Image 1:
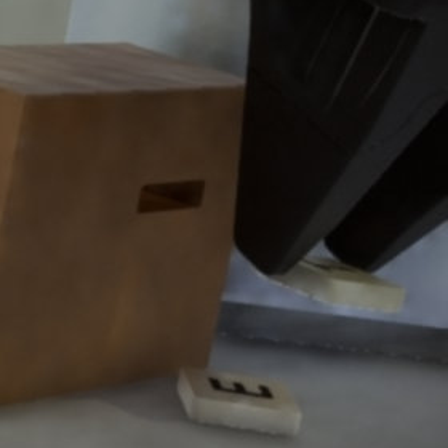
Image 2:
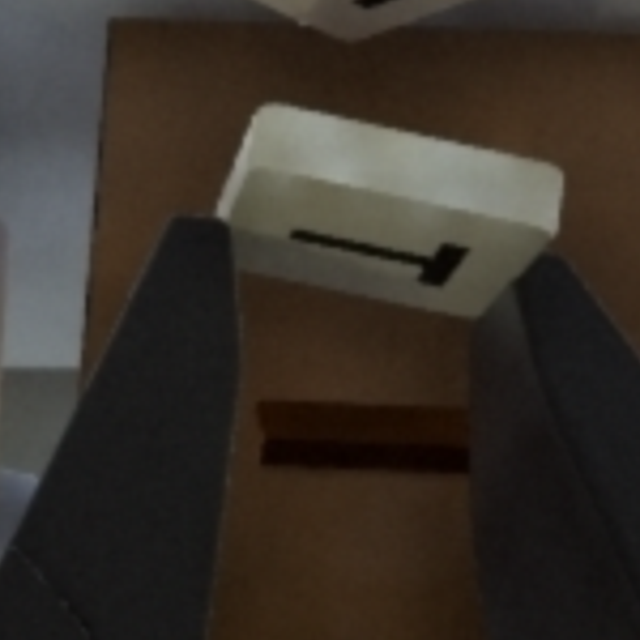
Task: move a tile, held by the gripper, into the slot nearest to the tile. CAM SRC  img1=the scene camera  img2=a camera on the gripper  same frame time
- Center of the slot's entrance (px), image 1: (171, 196)
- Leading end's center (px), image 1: (289, 264)
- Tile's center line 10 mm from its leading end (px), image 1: (330, 281)
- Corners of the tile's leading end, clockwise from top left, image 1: (254, 246), (329, 257), (322, 281), (247, 271)
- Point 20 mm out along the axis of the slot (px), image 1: (264, 227)
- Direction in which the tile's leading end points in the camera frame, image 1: [-0.61, -0.27, 0.74]
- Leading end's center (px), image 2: (350, 264)
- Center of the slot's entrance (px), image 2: (381, 437)
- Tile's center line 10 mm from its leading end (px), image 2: (380, 215)
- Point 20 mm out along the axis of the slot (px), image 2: (381, 361)
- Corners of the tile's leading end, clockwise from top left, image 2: (216, 203), (492, 262), (483, 324), (205, 265)
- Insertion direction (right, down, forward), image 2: [0.04, 0.31, 0.95]
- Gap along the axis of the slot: 25 mm
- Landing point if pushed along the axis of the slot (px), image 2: (355, 370)
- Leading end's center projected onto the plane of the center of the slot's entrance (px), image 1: (173, 224)
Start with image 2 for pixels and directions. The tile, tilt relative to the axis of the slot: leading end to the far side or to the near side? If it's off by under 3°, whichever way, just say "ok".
ok
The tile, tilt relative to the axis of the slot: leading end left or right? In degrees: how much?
12° left
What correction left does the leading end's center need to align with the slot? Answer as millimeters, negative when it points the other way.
-2
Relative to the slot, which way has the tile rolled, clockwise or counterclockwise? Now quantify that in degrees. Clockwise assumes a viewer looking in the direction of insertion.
6° clockwise
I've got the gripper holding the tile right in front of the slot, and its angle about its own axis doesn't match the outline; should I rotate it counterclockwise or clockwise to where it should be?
Rotate it 6° counterclockwise.
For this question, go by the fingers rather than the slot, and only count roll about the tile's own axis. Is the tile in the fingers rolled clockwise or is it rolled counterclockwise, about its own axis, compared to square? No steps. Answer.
Clockwise
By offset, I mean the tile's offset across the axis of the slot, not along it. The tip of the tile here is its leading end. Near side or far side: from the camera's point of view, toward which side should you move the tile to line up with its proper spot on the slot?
Near side
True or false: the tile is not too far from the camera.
False
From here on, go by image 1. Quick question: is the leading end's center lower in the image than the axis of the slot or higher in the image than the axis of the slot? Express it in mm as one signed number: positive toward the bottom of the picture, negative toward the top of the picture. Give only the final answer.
5
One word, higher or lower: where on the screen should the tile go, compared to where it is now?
higher
